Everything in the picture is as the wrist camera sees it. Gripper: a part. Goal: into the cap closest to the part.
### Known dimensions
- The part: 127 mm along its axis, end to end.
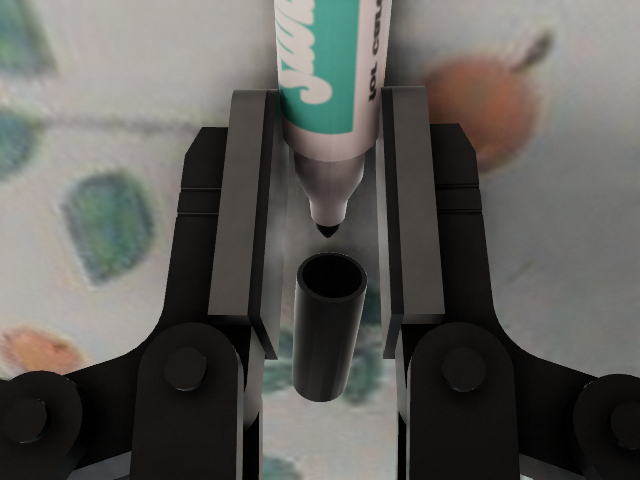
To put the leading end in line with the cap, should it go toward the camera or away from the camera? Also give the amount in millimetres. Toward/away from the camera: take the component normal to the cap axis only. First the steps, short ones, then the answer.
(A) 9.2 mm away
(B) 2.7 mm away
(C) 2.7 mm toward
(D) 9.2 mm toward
Leading end at (327, 234), cap at (332, 275)
Gap along the axis ≈ 13.7 mm
Pushed straight in, it lands at (322, 283)
Its miss has a component of 8.9 px toward the camera
Scale that way ≈ 3.35 px/mm
Offset = 8.9 / 3.35 = 2.7 mm
Final answer: B

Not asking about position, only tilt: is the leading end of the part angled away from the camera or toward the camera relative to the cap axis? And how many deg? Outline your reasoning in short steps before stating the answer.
Leading end at (327, 234)
30 mm back along its center line: (330, 111)
If it were straight, that would be at (342, 99)
The difference has a component of 12.3 px toward the camera
At about 3.12 px/mm, that's 12.3 / 3.12 = 3.9 mm
Its tail end leans asin(3.9 / 30) = 7° that way, so its leading end points away from the camera
Final answer: Away, 7°

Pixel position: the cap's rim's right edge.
(362, 279)

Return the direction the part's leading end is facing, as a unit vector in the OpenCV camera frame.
[-0.01, 0.65, 0.76]

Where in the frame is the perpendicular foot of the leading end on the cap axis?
(338, 227)
